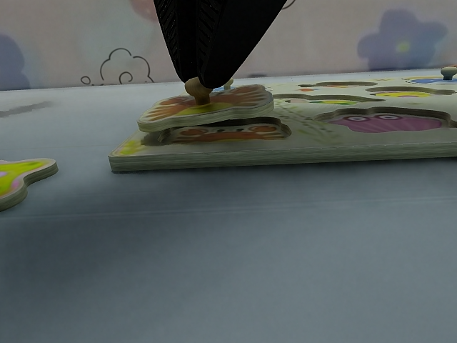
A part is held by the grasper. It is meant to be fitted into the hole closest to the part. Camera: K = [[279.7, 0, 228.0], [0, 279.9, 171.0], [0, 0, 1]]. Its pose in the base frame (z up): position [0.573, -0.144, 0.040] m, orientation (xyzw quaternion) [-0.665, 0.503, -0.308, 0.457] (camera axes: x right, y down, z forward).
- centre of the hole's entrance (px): (224, 128)
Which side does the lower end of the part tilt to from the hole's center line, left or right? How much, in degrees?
6 deg right
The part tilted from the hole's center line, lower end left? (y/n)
no
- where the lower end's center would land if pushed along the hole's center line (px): (209, 130)
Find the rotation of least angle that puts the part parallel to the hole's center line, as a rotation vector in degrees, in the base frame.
[4, 6, 0]
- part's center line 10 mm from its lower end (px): (203, 87)
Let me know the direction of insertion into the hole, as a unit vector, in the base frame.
[0.00, 0.00, -1.00]
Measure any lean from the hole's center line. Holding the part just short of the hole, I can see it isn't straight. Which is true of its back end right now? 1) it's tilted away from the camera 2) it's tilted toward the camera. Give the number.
2
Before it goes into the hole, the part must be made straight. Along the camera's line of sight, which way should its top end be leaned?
Away from the camera
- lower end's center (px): (207, 109)
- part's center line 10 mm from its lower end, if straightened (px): (205, 87)
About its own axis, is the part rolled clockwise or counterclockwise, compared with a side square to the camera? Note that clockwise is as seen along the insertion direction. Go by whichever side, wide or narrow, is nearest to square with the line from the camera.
clockwise
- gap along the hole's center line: 9.7 mm
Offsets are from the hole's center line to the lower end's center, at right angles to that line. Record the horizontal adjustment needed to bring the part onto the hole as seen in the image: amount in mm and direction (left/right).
7.6 mm right
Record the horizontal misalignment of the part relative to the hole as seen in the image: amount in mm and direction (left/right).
7.6 mm left
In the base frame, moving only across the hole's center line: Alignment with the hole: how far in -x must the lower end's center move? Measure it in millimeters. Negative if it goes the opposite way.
-4.2
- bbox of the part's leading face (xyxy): [139, 92, 274, 131]
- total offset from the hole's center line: 7.8 mm
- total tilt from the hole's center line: 8 deg
